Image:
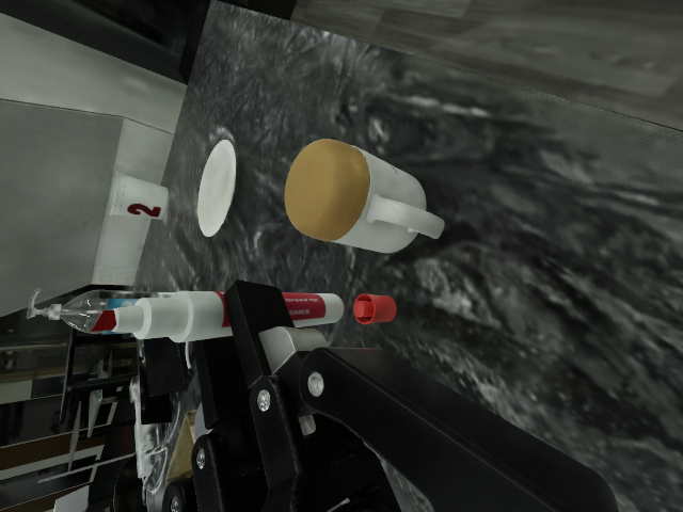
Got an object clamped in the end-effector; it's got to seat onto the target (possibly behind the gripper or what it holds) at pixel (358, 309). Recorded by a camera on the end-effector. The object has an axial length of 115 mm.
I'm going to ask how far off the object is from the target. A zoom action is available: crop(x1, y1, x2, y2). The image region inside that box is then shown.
crop(270, 250, 400, 380)
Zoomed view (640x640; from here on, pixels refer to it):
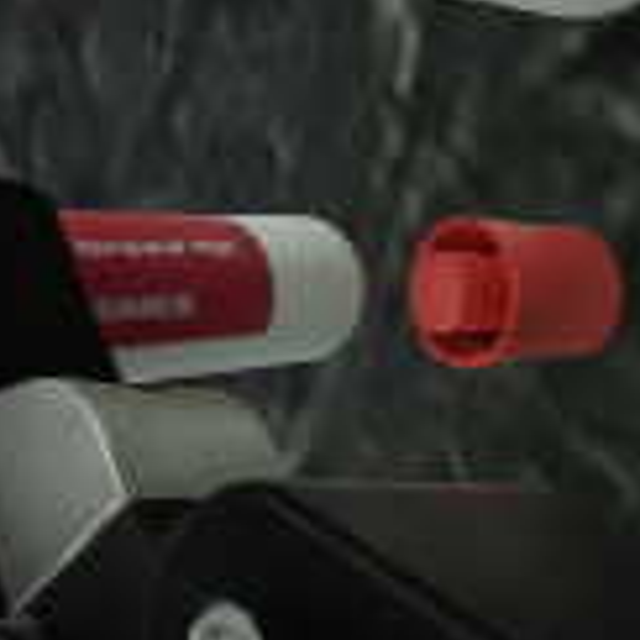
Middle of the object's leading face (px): (306, 288)
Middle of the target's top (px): (434, 292)
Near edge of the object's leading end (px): (366, 286)
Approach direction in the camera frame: [0.73, 0.11, 0.68]
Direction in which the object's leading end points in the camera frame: [0.53, 0.12, 0.84]

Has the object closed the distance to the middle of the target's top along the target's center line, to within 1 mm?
No
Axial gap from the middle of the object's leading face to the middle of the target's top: 1.37 cm
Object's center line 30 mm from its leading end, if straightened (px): (96, 290)
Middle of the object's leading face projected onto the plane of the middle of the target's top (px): (387, 287)

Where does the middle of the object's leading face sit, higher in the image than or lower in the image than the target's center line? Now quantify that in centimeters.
Higher, 0.08 cm

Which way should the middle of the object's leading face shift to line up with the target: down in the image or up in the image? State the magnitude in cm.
Down, 0.08 cm

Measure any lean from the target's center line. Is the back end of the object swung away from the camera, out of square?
No

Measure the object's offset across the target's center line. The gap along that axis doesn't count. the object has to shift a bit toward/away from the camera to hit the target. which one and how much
toward, 8.4 mm
